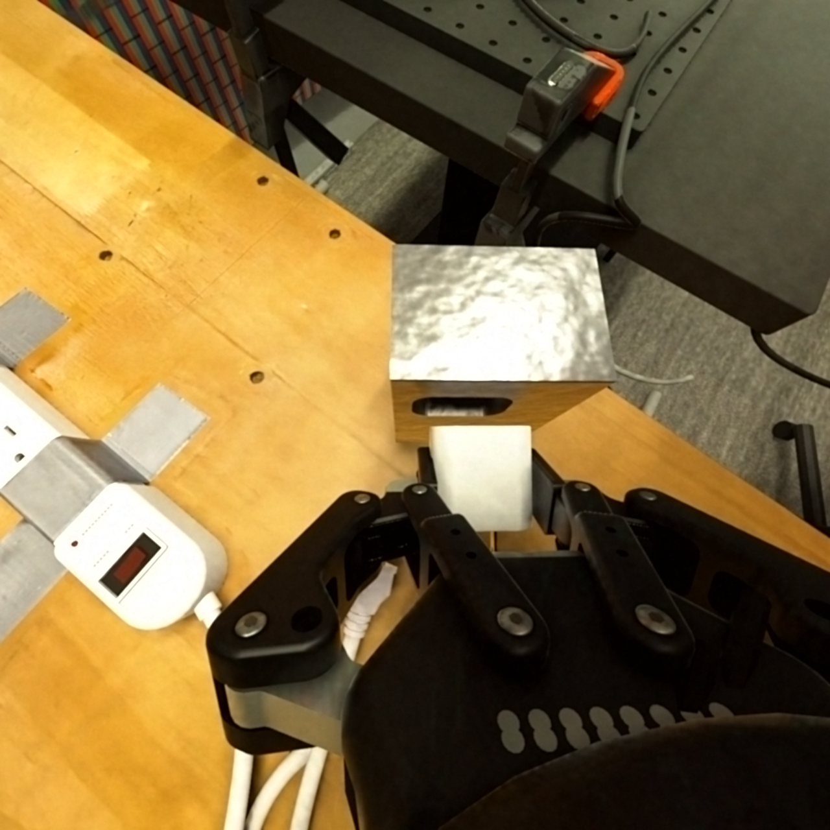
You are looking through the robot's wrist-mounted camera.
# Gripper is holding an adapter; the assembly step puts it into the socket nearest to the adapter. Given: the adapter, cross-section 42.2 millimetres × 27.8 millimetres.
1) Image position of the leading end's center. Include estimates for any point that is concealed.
(477, 426)
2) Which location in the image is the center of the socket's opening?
(460, 407)
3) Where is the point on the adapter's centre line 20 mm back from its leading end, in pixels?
(478, 472)
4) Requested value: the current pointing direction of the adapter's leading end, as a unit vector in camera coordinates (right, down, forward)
[0.00, -1.00, 0.04]
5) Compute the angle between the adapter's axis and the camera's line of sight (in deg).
90
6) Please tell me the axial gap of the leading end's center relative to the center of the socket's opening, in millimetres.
9.1
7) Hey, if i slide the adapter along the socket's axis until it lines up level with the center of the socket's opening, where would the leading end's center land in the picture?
(476, 406)
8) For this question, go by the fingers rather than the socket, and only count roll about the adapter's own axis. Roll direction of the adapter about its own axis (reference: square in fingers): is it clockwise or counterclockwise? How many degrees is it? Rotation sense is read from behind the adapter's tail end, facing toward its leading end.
1° counterclockwise
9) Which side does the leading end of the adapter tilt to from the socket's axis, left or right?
Right
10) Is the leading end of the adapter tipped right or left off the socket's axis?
Right
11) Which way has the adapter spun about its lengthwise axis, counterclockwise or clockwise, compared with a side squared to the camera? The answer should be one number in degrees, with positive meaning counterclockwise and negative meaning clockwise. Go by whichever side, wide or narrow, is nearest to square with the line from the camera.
-11
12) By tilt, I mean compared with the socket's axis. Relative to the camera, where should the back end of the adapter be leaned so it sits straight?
Toward the camera
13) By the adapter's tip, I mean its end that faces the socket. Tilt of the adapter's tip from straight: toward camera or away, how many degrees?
Toward, 13°
